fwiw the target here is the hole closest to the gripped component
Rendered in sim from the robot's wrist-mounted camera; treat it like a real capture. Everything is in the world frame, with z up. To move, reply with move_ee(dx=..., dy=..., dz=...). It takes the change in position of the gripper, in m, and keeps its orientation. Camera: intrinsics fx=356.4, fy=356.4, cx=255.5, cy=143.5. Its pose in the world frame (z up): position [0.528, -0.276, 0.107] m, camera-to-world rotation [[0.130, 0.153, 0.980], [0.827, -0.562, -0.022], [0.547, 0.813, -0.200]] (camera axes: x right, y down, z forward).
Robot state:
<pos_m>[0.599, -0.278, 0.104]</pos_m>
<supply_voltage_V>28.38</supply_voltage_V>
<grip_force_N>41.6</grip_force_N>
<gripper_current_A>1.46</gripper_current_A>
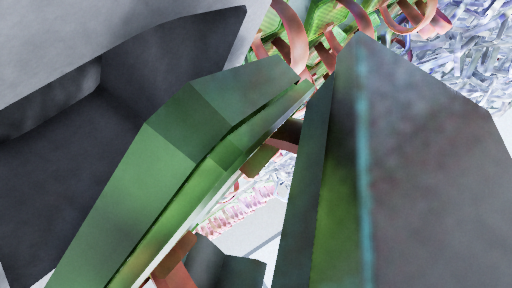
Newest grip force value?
41.6 N

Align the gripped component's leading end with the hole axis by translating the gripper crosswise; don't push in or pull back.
move_ee(dx=-0.003, dy=-0.002, dz=0.001)
